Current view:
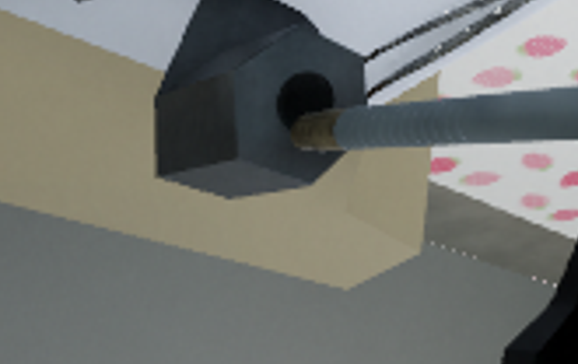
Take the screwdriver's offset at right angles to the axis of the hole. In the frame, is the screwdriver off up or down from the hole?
down
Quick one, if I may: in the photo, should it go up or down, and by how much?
Up, 6.1 mm
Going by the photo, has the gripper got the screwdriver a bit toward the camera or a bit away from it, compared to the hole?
A bit toward the camera, 2.2 mm.
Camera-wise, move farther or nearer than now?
Farther
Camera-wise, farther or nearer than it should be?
Nearer
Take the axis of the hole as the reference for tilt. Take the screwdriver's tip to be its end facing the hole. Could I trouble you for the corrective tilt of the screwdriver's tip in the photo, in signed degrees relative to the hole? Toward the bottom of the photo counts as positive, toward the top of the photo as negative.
+4.8°
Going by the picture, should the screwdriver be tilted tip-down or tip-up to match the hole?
tip-down
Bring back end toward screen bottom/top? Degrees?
Toward screen top, 4.8°
